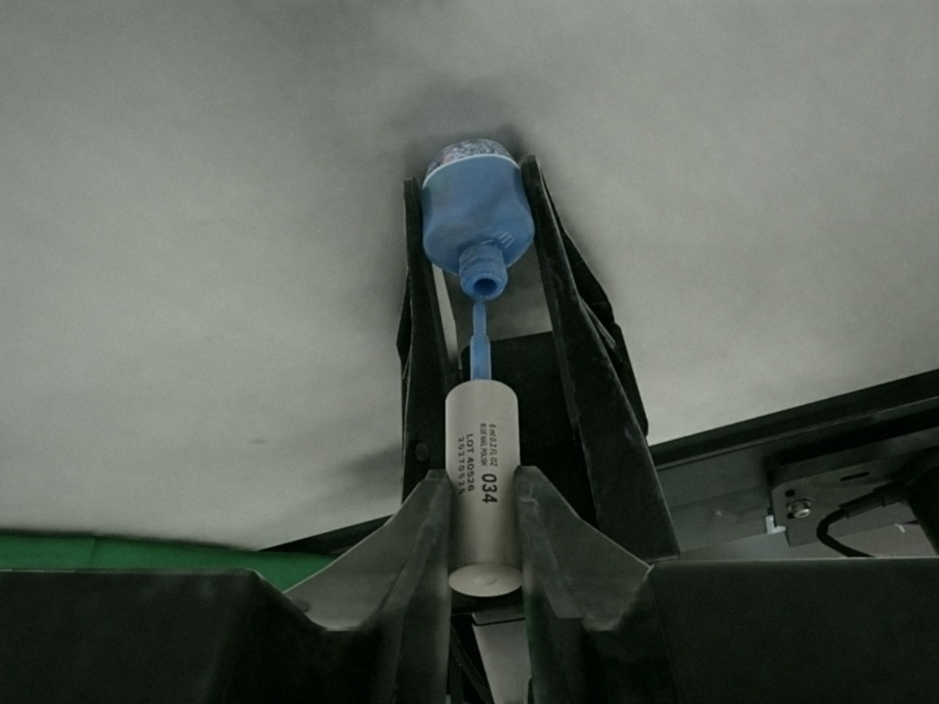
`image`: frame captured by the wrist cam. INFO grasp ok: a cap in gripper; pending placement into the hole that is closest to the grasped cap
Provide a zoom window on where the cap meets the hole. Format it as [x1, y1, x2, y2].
[390, 210, 560, 380]
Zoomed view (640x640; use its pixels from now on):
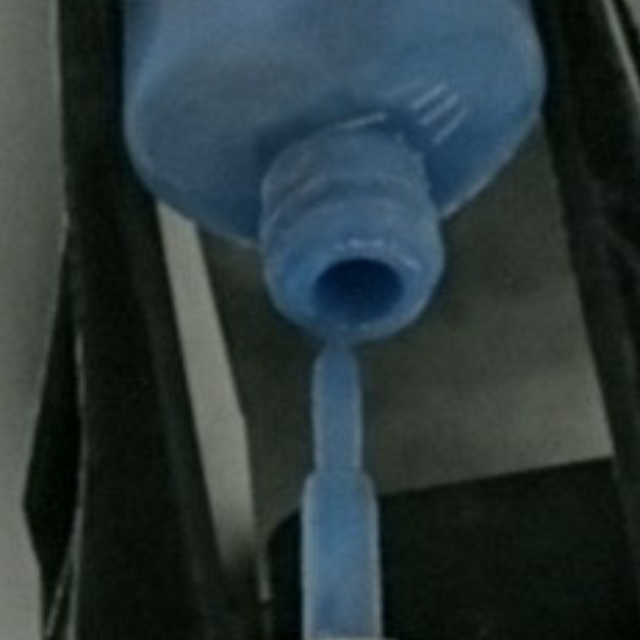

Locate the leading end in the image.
[335, 350]

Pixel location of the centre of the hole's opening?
[357, 291]

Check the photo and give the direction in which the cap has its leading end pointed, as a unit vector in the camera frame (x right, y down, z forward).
[-0.01, -0.73, 0.68]

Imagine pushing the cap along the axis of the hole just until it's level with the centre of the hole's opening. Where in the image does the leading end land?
[333, 334]

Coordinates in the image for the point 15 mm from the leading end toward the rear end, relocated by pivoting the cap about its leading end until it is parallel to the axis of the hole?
[356, 511]

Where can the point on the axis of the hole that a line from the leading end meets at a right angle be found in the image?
[359, 306]

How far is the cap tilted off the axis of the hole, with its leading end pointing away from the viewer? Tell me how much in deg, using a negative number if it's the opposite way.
5

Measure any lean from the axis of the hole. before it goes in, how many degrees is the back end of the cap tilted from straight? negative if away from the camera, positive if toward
+5°

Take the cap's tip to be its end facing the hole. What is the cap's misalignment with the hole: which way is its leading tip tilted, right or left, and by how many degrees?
Right, 4 degrees

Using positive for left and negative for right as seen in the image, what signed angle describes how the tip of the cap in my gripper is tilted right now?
-4°

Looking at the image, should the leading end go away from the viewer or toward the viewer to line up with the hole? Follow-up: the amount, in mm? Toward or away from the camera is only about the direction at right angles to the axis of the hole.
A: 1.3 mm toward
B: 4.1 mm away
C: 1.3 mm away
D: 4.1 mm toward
D

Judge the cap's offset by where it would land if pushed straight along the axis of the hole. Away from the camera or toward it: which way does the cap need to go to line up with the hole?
toward
